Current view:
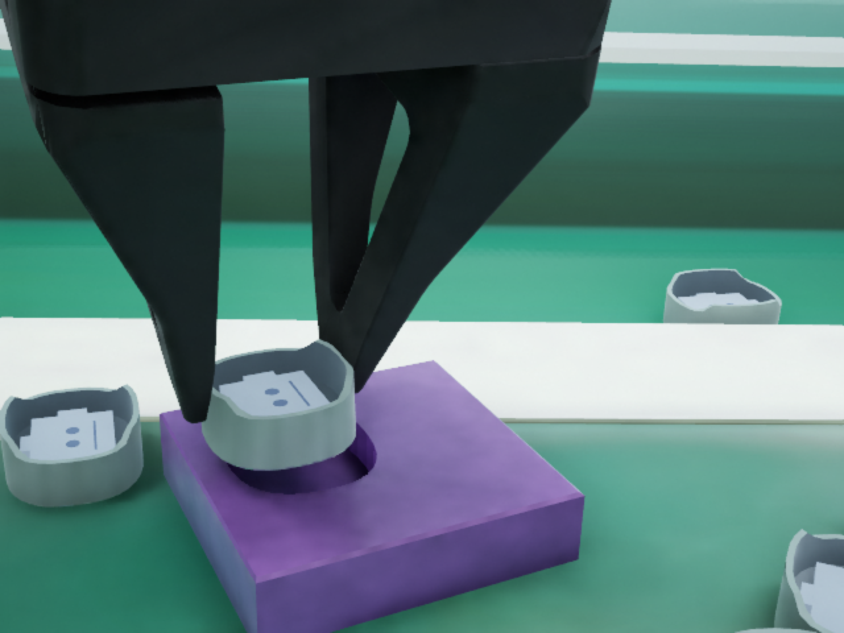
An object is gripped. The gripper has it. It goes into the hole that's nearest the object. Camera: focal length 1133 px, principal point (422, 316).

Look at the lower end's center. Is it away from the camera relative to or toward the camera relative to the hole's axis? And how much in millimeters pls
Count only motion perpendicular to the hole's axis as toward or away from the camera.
3 mm toward
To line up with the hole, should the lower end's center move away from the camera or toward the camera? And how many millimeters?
3 mm away
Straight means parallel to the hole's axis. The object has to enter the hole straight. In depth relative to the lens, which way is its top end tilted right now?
Away from the lens
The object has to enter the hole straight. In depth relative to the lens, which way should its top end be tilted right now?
Toward the lens
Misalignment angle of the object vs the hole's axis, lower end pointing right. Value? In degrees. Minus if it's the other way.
2
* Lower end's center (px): (278, 430)
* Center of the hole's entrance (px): (297, 446)
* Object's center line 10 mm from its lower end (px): (275, 378)
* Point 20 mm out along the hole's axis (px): (296, 345)
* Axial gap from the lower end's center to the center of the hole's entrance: 5 mm
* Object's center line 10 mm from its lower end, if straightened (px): (277, 379)
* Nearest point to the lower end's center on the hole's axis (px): (297, 423)
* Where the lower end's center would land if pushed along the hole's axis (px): (279, 454)
